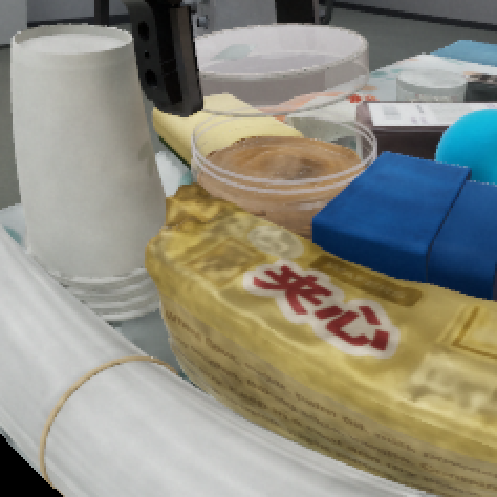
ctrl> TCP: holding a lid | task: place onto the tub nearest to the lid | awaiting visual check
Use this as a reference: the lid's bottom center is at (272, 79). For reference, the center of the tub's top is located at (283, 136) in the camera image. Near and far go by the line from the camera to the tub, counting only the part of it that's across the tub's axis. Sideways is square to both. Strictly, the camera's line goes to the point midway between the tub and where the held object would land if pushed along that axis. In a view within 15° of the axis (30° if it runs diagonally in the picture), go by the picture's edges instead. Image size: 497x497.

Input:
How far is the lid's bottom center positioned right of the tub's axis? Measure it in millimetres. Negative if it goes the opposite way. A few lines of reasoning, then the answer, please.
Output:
Bottom at (272, 79), tub at (283, 136)
Gap along the axis ≈ 24.2 mm
Pushed straight on, it lands at (273, 133)
Its miss has a component of 10.6 px left
Scale that way ≈ 2.29 px/mm
Offset = 10.6 / 2.29 = 4.6 mm
=> -4.6
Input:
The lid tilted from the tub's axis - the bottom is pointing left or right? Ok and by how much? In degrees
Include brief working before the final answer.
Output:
Bottom at (272, 79)
10 mm back along its center line: (269, 55)
If it were straight, that would be at (272, 55)
The difference has a component of 2.7 px left
At about 2.36 px/mm, that's 2.7 / 2.36 = 1.1 mm
Its rear end leans asin(1.1 / 10) = 6° that way, so its bottom points right
=> Right, 6 deg
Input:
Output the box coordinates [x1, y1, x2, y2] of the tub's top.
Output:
[190, 104, 377, 181]
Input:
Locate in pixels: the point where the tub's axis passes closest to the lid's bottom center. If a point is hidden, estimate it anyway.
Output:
(282, 81)
